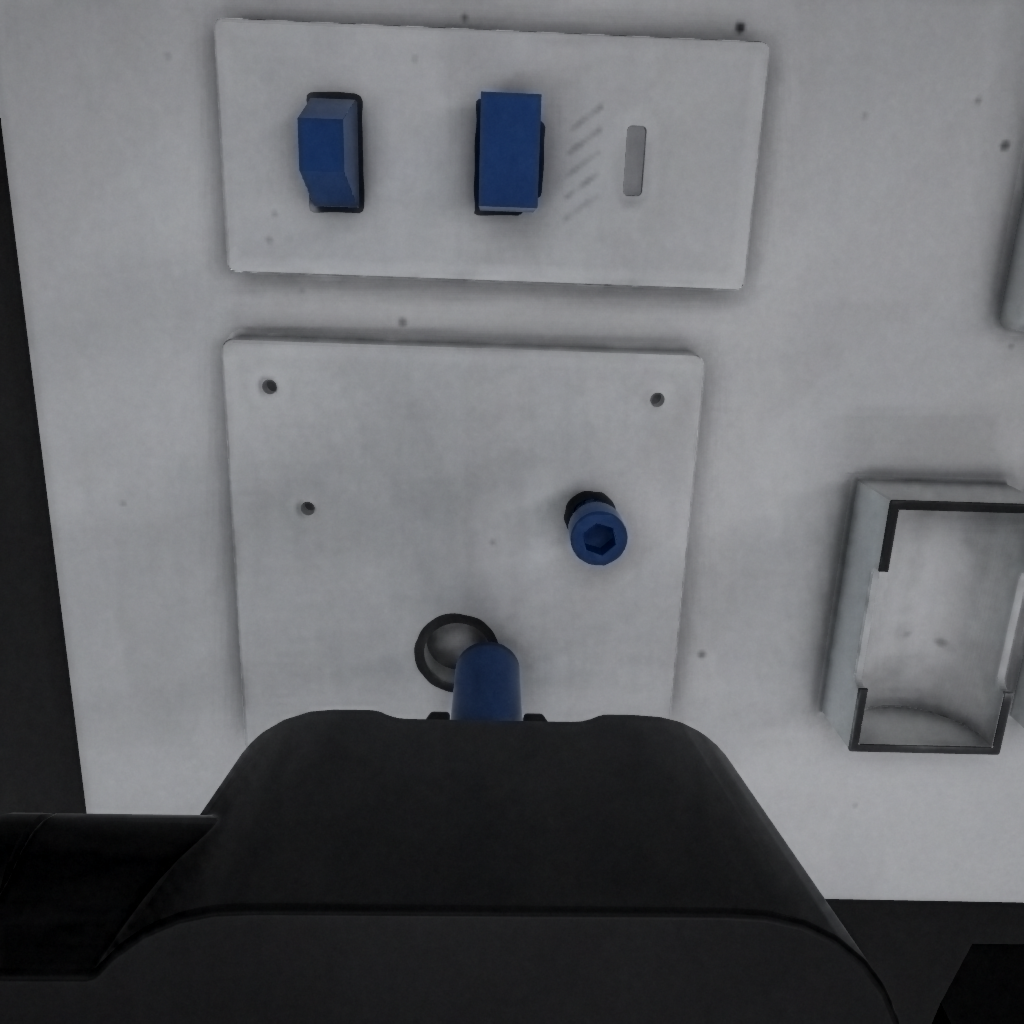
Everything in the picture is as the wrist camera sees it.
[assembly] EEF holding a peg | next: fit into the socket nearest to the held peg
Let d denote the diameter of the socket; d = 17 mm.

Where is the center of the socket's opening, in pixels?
[457, 653]
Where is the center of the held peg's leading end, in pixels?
[487, 669]
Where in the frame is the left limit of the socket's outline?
[423, 652]
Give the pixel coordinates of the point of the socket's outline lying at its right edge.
[491, 655]
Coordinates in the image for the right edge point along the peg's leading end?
[519, 671]
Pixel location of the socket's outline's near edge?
[459, 622]
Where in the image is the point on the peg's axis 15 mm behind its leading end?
[486, 700]
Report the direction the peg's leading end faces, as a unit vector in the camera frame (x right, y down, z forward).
[-0.02, -0.30, 0.95]
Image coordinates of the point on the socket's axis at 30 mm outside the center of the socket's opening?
[451, 714]
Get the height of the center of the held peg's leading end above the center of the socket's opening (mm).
5.3
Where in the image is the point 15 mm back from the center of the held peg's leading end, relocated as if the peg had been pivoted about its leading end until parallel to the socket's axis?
[486, 699]
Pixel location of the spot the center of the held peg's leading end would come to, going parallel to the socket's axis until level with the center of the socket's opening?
[487, 660]
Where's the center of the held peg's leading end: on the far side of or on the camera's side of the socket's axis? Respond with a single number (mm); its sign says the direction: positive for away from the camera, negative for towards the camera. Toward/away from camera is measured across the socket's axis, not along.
1.3
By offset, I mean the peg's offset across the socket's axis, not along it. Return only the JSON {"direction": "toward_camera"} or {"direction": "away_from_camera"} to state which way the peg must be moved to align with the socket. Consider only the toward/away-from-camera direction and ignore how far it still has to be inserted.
{"direction": "toward_camera"}
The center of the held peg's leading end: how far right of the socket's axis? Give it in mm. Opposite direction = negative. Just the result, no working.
7.8
